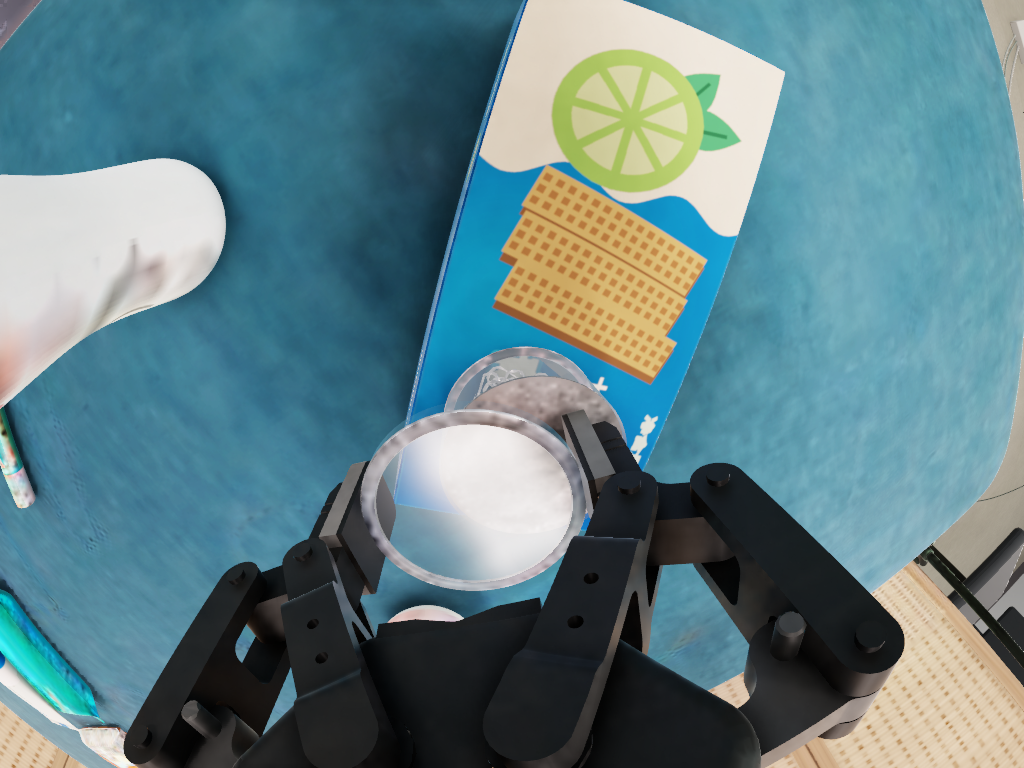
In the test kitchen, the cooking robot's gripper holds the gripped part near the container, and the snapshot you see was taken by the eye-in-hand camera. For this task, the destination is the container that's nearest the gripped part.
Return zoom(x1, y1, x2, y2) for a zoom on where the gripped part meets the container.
zoom(200, 140, 810, 750)
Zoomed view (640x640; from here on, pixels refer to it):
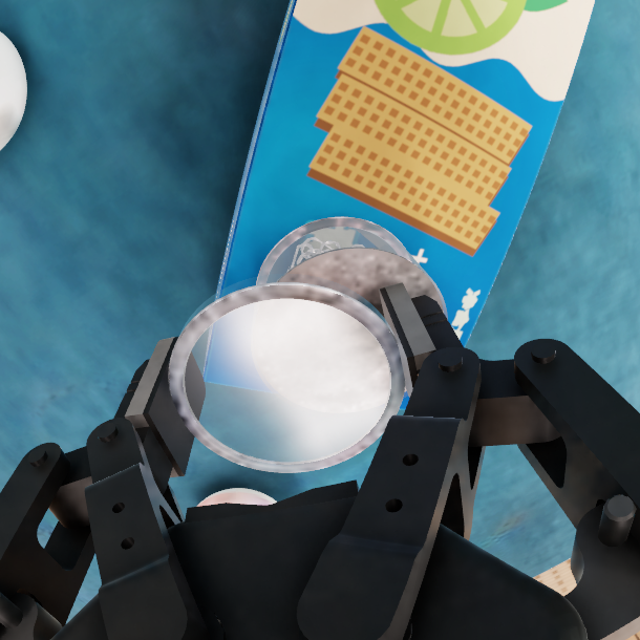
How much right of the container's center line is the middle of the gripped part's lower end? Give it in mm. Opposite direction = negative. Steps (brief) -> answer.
Leading end at [287, 377], container at [351, 338]
Gap along the axis ≈ 15.4 mm
Pushed straight on, it lands at [283, 345]
Its miss has a component of 67.6 px left
Scale that way ≈ 3.46 px/mm
Offset = 67.6 / 3.46 = 19.5 mm
Answer: -19.5
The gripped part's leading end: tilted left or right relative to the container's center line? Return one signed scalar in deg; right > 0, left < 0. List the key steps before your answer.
Leading end at [287, 377]
10 mm back along its center line: [287, 401]
If it were straight, that would be at [289, 401]
The difference has a component of 2.2 px left
At about 4.05 px/mm, that's 2.2 / 4.05 = 0.5 mm
Its tail end leans asin(0.5 / 10) = 3° that way, so its leading end points right
Answer: 3
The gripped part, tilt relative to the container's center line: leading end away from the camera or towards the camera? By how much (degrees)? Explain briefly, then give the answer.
Leading end at [287, 377]
10 mm back along its center line: [287, 401]
If it were straight, that would be at [289, 401]
The difference has a component of 0.7 px towards the camera
At about 3.13 px/mm, that's 0.7 / 3.13 = 0.2 mm
Its tail end leans asin(0.2 / 10) = 1° that way, so its leading end points away from the camera
Answer: Away, 1 deg
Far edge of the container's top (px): [363, 412]
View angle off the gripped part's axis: 36 deg
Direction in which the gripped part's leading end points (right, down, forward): [-0.07, -0.38, 0.92]
